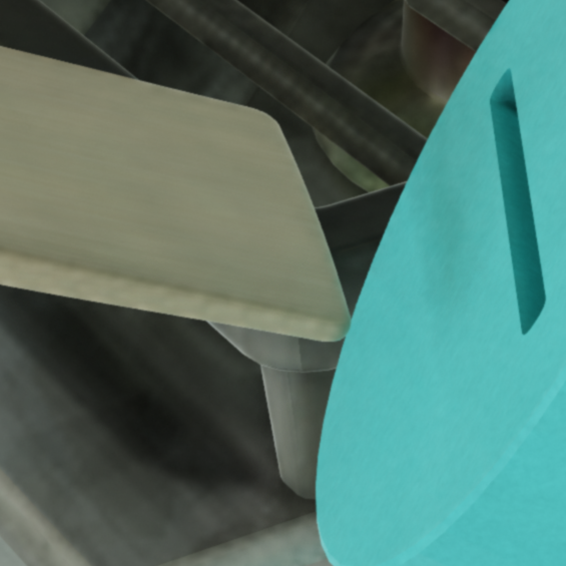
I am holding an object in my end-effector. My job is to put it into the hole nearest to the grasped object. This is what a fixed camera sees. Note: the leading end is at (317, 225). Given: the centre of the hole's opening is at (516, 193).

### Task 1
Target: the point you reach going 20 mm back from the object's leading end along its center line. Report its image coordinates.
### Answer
(158, 193)
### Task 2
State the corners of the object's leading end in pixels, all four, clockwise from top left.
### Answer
(286, 121), (359, 316), (352, 339), (280, 142)
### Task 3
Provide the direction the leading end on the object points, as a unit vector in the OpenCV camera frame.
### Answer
[0.92, 0.17, 0.35]
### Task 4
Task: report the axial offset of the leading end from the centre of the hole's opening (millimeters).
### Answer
12.9 mm
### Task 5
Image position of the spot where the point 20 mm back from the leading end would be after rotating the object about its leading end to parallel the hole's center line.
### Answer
(171, 152)
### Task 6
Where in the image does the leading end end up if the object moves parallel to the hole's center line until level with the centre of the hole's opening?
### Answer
(410, 271)
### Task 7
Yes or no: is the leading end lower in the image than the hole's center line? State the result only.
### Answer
yes
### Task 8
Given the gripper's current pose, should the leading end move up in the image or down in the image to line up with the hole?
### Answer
up
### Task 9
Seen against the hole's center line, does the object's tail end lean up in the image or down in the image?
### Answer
down
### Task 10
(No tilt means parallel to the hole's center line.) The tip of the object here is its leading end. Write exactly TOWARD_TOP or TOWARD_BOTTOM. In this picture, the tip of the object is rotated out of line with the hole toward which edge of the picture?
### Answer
TOWARD_TOP
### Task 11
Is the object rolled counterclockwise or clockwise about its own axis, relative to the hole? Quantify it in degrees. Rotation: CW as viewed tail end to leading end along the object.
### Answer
counterclockwise, 4 degrees
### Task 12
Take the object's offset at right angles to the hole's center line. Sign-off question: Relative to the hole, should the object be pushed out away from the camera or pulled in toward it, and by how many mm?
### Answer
In toward the camera, 26.2 mm
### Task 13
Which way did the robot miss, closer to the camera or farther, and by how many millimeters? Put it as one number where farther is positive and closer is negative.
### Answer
+26.2 mm
